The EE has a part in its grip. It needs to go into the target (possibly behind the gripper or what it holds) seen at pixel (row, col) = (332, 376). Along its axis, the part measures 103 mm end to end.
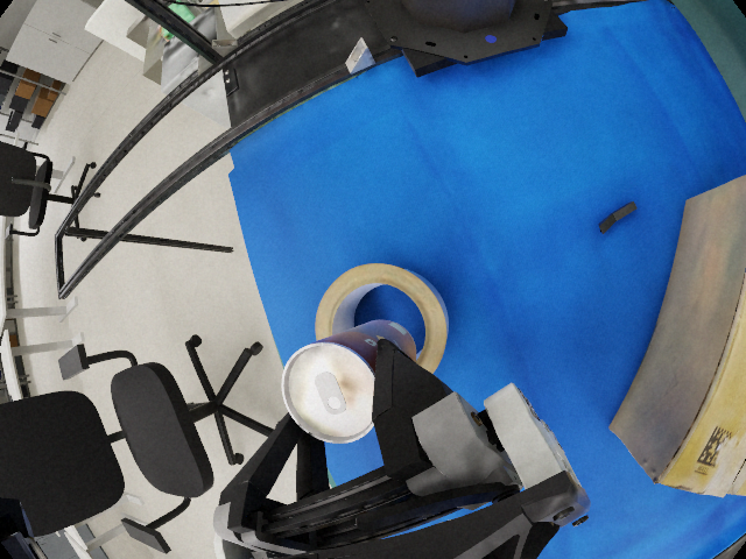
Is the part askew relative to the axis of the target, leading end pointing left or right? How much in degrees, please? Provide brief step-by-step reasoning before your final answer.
Leading end at (384, 352)
50 mm back along its center line: (363, 368)
If it were straight, that would be at (364, 369)
The difference has a component of 1.3 px left
At about 1.54 px/mm, that's 1.3 / 1.54 = 0.8 mm
Its back end leans asin(0.8 / 50) = 1° that way, so its leading end points right
Answer: right, 1°
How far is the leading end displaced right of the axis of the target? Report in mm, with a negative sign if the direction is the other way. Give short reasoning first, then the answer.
Leading end at (384, 352), target at (376, 332)
Gap along the axis ≈ 4.3 mm
Pushed straight in, it lands at (385, 350)
Its miss has a component of 9.4 px right
Scale that way ≈ 1.24 px/mm
Offset = 9.4 / 1.24 = 7.6 mm
Answer: +7.6
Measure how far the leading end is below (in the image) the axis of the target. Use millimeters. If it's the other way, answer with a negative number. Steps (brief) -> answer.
Leading end at (384, 352), target at (376, 332)
Gap along the axis ≈ 4.3 mm
Pushed straight in, it lands at (385, 350)
Its miss has a component of 17.8 px down in the image
Scale that way ≈ 1.24 px/mm
Offset = 17.8 / 1.24 = 14.4 mm
Answer: +14.4
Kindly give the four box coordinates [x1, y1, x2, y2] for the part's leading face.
[353, 320, 416, 382]
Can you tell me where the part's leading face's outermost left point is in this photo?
(353, 349)
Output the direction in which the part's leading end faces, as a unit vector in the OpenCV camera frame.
[0.29, 0.02, 0.96]
